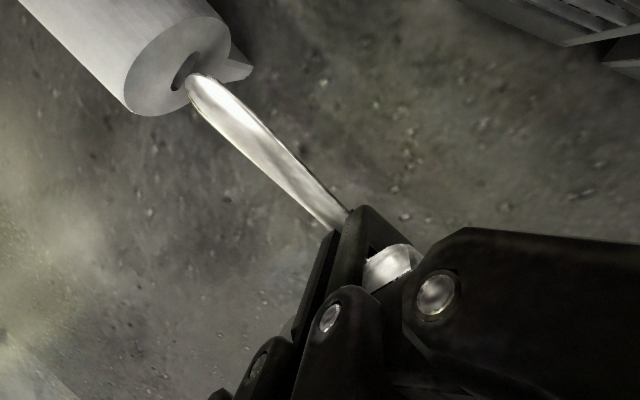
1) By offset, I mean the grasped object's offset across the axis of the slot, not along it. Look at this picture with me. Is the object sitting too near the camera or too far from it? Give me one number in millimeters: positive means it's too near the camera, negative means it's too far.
-2.0 mm
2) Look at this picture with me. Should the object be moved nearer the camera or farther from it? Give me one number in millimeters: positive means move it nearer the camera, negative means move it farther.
+2.0 mm
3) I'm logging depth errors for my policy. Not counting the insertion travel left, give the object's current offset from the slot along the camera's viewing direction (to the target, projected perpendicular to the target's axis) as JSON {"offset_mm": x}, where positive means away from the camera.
{"offset_mm": 2.0}
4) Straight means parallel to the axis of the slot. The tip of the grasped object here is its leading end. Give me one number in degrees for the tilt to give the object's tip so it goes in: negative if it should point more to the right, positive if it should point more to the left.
-4°
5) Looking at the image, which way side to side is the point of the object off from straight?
Left
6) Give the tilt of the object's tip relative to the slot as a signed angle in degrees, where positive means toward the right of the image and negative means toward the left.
-4°
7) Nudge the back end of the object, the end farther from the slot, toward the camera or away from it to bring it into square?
Away from it
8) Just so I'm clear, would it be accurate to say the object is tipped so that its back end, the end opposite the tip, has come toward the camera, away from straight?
Yes
